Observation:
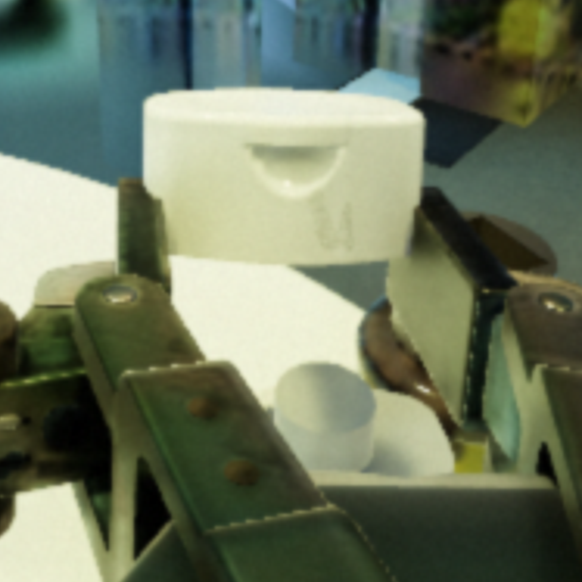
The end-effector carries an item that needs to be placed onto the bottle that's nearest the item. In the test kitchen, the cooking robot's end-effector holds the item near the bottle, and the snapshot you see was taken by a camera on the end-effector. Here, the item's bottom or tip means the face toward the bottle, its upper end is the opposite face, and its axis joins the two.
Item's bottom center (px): (277,237)
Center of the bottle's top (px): (324,395)
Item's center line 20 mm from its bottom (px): (280,121)
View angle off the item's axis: 73°
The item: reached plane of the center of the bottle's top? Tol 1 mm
No
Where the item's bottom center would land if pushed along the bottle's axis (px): (274,390)
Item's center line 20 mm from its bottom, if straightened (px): (278,131)
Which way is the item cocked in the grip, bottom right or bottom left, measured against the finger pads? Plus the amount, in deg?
Right, 1°
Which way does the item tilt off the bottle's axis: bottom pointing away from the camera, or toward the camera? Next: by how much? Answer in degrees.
Toward, 16°
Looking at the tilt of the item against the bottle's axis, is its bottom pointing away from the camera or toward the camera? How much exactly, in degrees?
Toward, 16°
